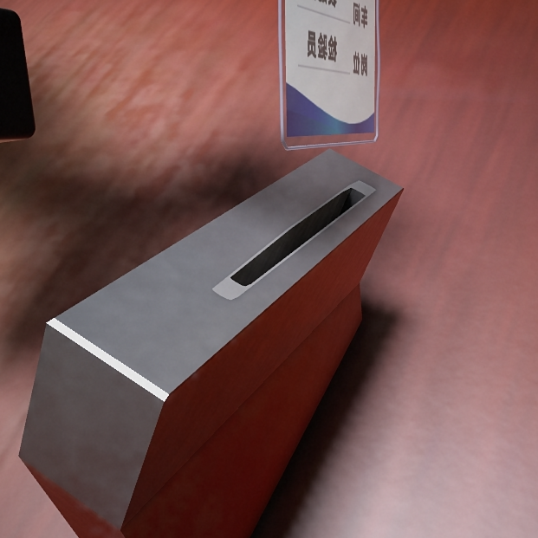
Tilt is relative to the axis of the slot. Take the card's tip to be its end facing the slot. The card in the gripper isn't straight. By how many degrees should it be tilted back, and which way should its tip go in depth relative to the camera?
21°, tip away from the camera
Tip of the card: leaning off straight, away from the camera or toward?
Toward
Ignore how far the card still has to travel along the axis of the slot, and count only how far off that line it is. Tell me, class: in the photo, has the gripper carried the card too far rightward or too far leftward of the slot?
It has carried it too far leftward.
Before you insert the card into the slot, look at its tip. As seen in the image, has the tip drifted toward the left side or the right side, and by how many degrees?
The right side, 23 degrees
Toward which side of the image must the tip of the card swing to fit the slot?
Left
